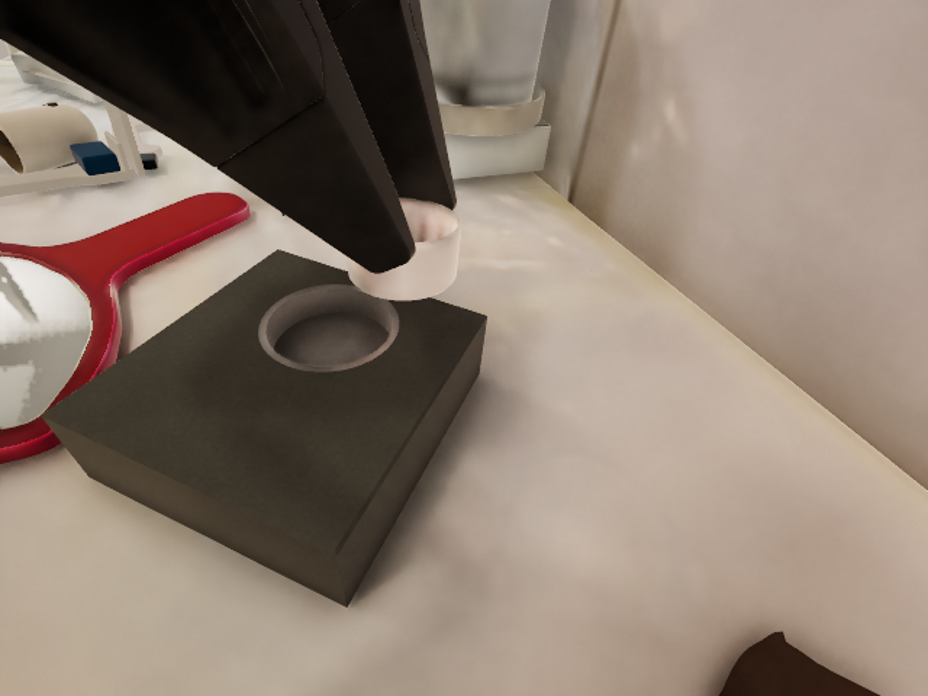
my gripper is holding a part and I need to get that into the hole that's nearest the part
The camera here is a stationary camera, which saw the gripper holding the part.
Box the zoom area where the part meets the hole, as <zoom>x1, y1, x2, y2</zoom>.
<zoom>170, 30, 680, 540</zoom>
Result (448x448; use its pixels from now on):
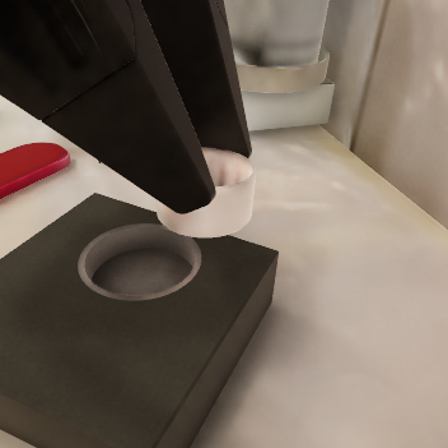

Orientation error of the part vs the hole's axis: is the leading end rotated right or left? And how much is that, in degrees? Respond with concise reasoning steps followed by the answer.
Leading end at [205, 214]
10 mm back along its center line: [204, 182]
If it were straight, that would be at [204, 184]
The difference has a component of 0.0 px right
At about 3.62 px/mm, that's 0.0 / 3.62 = 0.0 mm
Its rear end leans asin(0.0 / 10) = 0° that way
=> 0°

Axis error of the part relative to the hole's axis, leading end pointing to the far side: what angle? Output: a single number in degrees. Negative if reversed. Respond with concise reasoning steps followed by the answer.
Leading end at [205, 214]
10 mm back along its center line: [204, 182]
If it were straight, that would be at [204, 184]
The difference has a component of 1.8 px to the far side
At about 1.88 px/mm, that's 1.8 / 1.88 = 1.0 mm
Its rear end leans asin(1.0 / 10) = 6° that way, so its leading end points to the near side
=> -6

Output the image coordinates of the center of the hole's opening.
[141, 258]

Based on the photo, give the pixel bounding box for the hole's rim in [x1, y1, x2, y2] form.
[84, 226, 195, 295]

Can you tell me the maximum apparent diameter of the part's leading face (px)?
94 px

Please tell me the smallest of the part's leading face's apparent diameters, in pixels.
45 px

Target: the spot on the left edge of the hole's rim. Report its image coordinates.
[84, 261]

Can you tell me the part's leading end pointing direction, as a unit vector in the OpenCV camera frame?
[-0.06, 0.80, 0.60]

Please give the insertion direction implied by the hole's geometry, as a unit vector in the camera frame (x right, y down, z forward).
[-0.08, 0.74, 0.67]

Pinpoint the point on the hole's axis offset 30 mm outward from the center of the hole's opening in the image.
[129, 168]

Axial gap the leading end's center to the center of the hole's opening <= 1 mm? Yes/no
No

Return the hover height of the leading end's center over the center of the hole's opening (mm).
15.0 mm

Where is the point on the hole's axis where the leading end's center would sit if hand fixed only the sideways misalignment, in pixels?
[135, 217]

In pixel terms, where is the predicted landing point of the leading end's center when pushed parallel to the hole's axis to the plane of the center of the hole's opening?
[205, 254]
